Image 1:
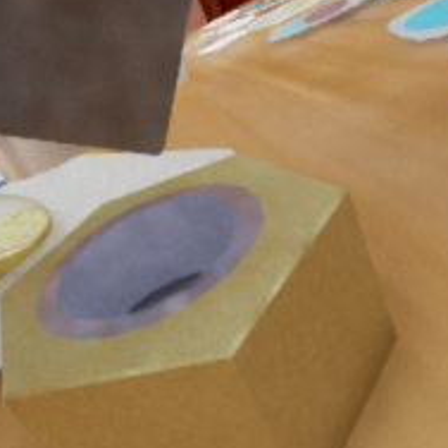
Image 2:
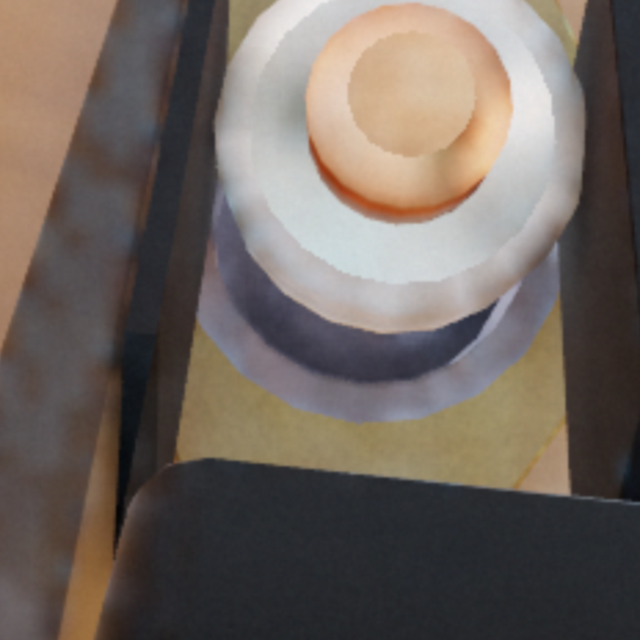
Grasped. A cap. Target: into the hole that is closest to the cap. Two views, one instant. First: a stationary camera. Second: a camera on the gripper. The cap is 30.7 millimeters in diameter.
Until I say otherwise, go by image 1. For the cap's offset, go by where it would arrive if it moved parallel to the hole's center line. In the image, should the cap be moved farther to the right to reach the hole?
No
